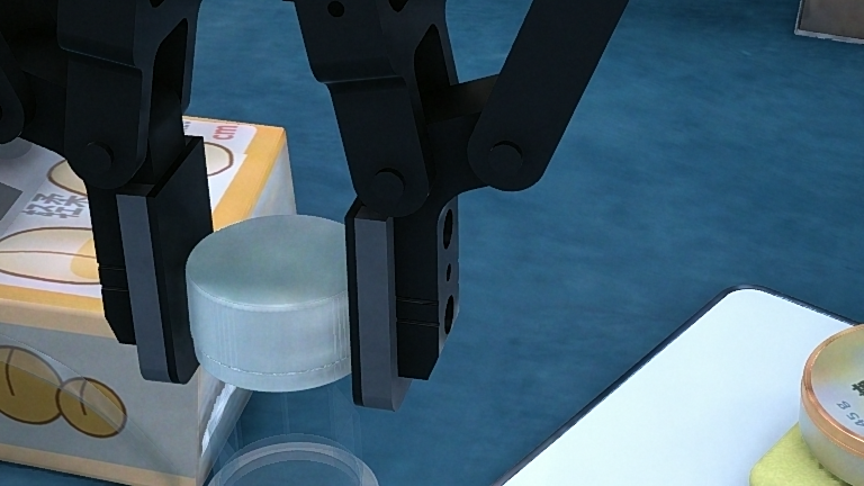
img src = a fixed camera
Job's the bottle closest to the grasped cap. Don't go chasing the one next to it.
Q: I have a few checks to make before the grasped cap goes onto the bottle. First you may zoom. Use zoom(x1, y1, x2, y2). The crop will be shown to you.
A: zoom(80, 136, 430, 486)
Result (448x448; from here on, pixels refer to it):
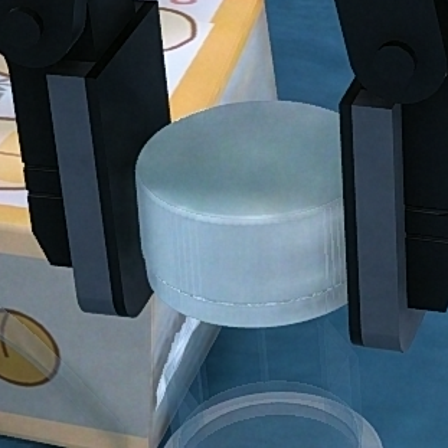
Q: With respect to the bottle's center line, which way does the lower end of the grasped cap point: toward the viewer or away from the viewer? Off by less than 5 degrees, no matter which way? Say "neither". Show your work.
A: Lower end at (263, 263)
10 mm back along its center line: (258, 198)
If it were straight, that would be at (257, 200)
The difference has a component of 2.1 px away from the viewer
At about 4.28 px/mm, that's 2.1 / 4.28 = 0.5 mm
Its rear end leans asin(0.5 / 10) = 3° that way, so its lower end points toward the viewer
=> neither
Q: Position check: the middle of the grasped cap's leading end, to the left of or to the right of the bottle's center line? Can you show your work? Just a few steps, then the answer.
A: Lower end at (263, 263), bottle at (261, 364)
Gap along the axis ≈ 13.9 mm
Pushed straight on, it lands at (270, 347)
Its miss has a component of 10.7 px to the right
Scale that way ≈ 7.47 px/mm
Offset = 10.7 / 7.47 = 1.4 mm
=> Right
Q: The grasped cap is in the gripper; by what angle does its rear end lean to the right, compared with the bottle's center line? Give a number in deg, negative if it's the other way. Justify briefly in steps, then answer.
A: Lower end at (263, 263)
10 mm back along its center line: (258, 198)
If it were straight, that would be at (257, 200)
The difference has a component of 1.4 px to the right
At about 7.73 px/mm, that's 1.4 / 7.73 = 0.2 mm
Its rear end leans asin(0.2 / 10) = 1° that way, so its lower end points to the left
=> 1
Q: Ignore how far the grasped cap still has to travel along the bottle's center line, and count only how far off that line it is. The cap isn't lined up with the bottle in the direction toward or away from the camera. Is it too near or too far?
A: Too far
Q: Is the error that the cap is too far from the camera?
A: Yes
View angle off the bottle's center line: 52 degrees
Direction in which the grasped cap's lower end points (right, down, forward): [0.02, 0.87, 0.50]
